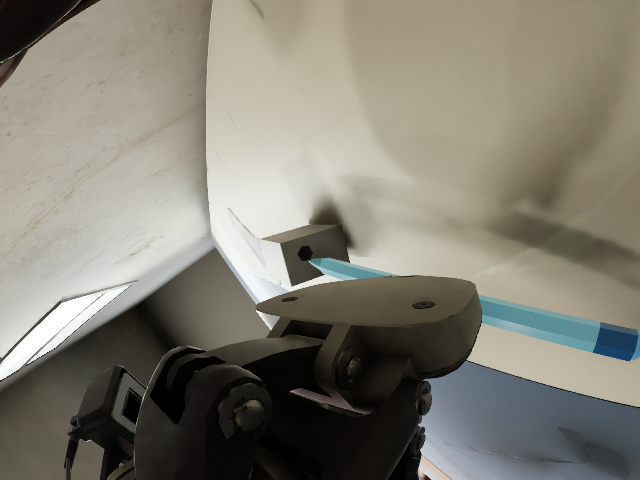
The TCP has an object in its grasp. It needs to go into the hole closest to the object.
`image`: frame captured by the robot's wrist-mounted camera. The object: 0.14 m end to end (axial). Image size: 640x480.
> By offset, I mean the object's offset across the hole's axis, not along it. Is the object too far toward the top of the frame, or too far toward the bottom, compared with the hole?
Too far toward the bottom
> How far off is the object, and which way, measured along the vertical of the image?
3.1 mm toward the bottom
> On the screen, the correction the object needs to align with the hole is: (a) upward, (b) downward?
(a) upward
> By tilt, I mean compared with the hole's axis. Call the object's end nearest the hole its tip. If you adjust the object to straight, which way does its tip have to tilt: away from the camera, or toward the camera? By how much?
Away from the camera, 13 degrees
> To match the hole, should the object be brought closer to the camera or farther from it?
Farther
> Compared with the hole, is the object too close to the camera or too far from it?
Too close
